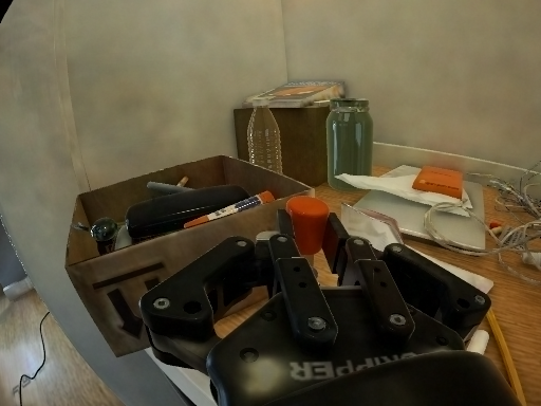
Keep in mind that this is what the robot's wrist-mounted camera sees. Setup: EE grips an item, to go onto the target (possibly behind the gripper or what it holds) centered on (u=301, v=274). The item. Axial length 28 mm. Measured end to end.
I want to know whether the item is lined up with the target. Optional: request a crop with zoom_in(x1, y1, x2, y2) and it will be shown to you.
zoom_in(230, 170, 350, 290)
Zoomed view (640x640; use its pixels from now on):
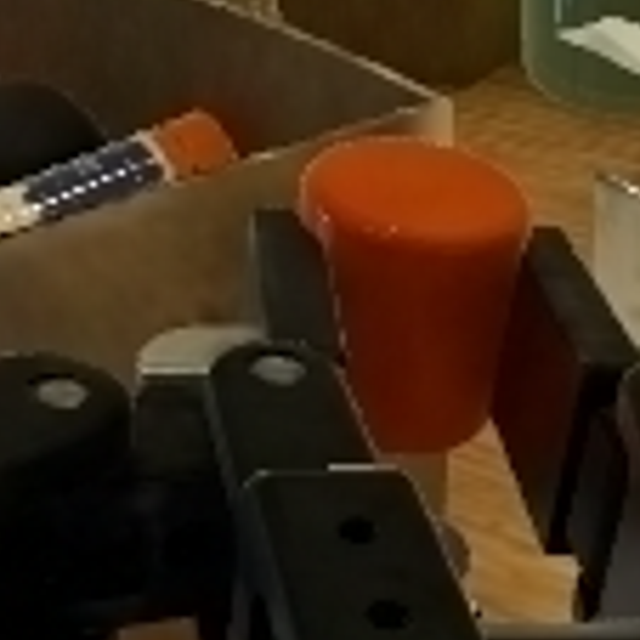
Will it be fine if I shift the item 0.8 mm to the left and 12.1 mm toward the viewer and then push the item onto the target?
Not yet. Tilt the item's top 10° to the left, pivoting on its lower end. Then make that move, and slide it straight on.
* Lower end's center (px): [383, 390]
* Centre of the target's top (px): [380, 558]
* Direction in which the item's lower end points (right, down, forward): [-0.09, 0.89, 0.45]
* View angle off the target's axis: 51°
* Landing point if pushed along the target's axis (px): [385, 497]
